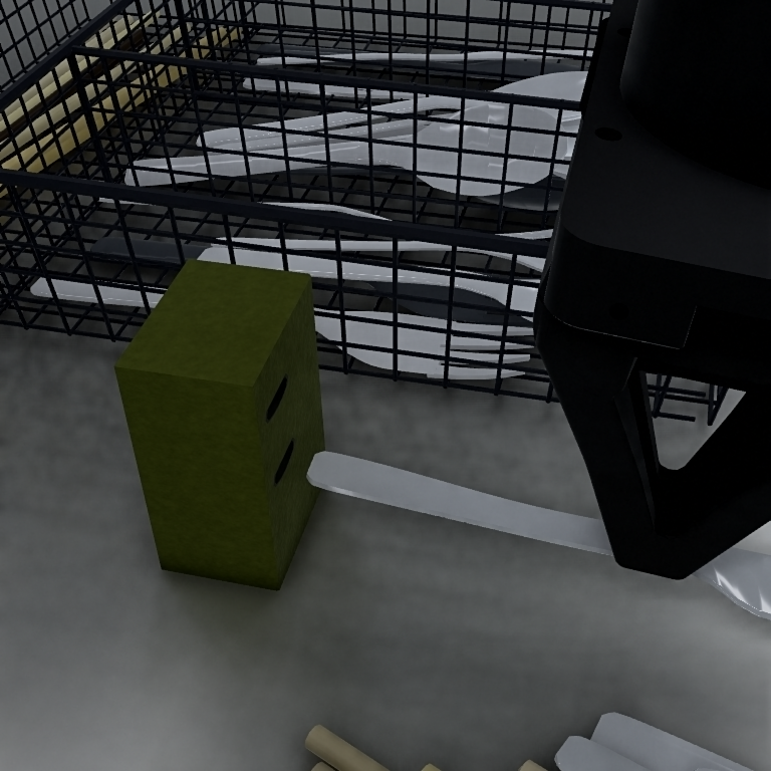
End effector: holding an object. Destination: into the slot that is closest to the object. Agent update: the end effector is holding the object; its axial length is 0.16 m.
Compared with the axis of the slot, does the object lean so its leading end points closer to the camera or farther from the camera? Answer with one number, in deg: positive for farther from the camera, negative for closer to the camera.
-4
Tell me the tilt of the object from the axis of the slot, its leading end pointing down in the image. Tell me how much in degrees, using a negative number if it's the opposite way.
-5
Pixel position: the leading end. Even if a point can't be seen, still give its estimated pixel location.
(310, 465)
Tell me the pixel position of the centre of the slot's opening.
(284, 463)
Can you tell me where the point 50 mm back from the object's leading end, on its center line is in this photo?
(532, 520)
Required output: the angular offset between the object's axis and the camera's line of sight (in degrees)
79 deg
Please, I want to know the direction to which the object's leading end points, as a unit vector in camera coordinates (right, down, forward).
[-0.96, -0.23, 0.14]
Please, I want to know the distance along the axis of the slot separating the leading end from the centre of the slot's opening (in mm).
6.0 mm
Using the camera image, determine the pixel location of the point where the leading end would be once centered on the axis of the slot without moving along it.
(310, 467)
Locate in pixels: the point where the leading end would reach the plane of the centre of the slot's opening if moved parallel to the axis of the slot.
(284, 461)
